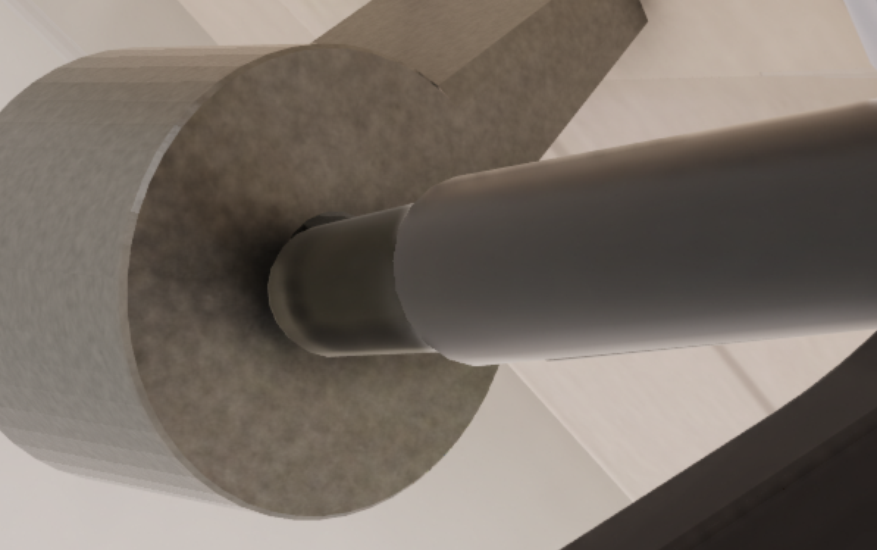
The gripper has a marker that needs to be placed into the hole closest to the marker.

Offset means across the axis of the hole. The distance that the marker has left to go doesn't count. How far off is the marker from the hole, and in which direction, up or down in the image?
1 mm down

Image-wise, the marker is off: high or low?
Low

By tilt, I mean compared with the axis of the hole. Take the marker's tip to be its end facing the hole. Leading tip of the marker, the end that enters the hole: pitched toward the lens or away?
Away

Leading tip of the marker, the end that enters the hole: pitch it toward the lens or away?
Toward the lens

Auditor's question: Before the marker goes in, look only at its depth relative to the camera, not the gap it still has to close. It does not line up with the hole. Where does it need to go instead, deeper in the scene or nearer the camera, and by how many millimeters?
Deeper in the scene, 3 mm

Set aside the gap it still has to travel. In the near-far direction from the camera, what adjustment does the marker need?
Move it farther from the camera.

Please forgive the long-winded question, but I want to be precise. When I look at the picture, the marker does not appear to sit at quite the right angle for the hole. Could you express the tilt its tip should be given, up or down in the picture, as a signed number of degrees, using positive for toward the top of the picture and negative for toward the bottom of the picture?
+6°

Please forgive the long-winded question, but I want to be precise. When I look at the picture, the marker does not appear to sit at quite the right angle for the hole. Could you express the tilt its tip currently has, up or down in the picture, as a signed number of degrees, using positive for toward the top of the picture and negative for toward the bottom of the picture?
-6°
